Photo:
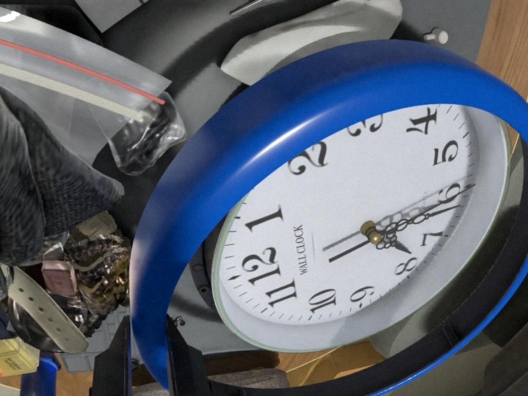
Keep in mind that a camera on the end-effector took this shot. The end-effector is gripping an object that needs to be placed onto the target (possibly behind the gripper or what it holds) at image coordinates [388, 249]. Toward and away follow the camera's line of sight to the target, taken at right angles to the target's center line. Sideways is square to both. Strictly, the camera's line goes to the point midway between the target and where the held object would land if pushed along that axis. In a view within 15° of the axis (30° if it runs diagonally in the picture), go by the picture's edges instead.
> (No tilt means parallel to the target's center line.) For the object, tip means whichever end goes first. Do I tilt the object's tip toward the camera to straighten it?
Yes.
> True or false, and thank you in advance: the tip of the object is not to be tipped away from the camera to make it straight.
True
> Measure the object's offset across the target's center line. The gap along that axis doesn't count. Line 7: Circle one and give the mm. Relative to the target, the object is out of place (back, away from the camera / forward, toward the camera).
Forward, toward the camera, 22.8 mm
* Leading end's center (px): (361, 275)
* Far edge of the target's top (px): (420, 310)
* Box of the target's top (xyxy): [213, 70, 512, 354]
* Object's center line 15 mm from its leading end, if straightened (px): (373, 296)
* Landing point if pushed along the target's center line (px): (347, 253)
